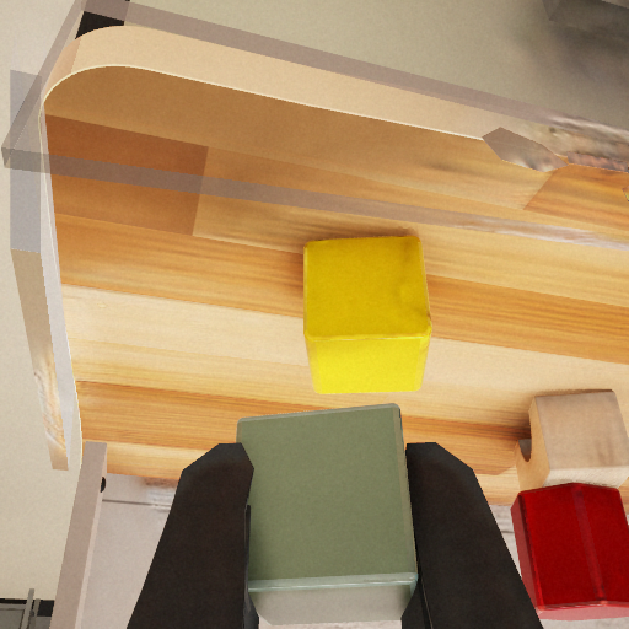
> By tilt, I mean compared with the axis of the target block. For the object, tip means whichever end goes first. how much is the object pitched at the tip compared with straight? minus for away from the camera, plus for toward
-4°
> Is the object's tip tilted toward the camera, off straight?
No.
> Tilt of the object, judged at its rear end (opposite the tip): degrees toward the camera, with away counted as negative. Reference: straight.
4°
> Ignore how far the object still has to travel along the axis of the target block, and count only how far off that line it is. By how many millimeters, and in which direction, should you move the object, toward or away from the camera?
19 mm away from the camera
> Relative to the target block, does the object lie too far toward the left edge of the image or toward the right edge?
It lies too far toward the left edge.
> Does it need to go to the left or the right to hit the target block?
right
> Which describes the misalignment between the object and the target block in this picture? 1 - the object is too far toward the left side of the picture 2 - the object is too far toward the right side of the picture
1
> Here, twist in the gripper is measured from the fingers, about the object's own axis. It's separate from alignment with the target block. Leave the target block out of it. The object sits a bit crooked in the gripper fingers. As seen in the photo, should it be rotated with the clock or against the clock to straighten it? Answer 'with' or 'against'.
with
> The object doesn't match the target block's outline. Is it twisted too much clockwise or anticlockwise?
anticlockwise
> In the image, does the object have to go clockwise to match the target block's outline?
Yes.
